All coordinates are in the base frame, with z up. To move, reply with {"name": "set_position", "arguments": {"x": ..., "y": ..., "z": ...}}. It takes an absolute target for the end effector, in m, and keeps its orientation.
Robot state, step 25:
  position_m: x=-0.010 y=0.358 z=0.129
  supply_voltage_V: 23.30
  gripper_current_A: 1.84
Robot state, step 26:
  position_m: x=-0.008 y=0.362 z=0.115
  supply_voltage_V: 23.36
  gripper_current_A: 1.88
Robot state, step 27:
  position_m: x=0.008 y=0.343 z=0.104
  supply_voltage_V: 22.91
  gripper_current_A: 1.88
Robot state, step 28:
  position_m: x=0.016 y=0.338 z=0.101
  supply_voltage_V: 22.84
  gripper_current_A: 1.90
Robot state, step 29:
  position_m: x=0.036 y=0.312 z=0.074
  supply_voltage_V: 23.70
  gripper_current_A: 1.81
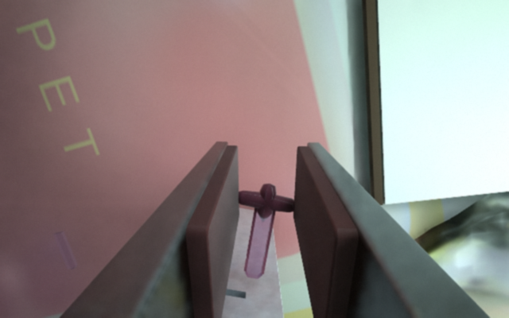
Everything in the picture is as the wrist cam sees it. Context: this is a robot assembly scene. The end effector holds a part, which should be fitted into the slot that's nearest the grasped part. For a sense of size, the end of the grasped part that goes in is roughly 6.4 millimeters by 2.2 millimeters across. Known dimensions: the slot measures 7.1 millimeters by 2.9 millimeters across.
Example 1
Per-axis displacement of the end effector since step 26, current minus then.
x=0.044 y=-0.050 z=-0.041
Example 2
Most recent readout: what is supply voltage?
23.70 V
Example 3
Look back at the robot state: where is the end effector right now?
x=0.036 y=0.312 z=0.074
